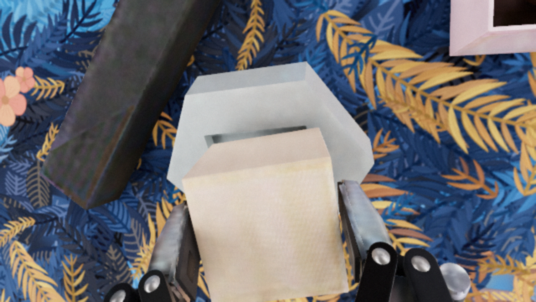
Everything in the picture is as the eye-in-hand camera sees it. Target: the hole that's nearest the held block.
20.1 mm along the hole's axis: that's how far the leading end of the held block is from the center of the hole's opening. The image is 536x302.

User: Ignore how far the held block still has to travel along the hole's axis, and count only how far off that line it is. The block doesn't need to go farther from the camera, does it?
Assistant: Yes, it does.
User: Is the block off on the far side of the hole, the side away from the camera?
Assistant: No
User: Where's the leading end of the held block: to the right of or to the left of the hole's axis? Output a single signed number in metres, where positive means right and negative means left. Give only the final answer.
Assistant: 0.007
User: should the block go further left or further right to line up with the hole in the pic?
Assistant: further left
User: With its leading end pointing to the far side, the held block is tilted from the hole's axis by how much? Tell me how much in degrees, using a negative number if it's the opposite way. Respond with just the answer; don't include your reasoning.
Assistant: 21.6
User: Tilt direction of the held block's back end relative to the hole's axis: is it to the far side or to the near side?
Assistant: Near side
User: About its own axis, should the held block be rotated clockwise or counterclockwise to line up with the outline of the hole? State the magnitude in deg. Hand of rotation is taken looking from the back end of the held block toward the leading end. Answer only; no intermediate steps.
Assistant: Clockwise, 0.8°
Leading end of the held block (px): (273, 187)
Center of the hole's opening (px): (263, 172)
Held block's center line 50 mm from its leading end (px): (268, 228)
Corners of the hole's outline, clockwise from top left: (203, 135), (306, 125), (318, 205), (229, 209)
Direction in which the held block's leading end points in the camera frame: [0.06, -0.26, 0.96]
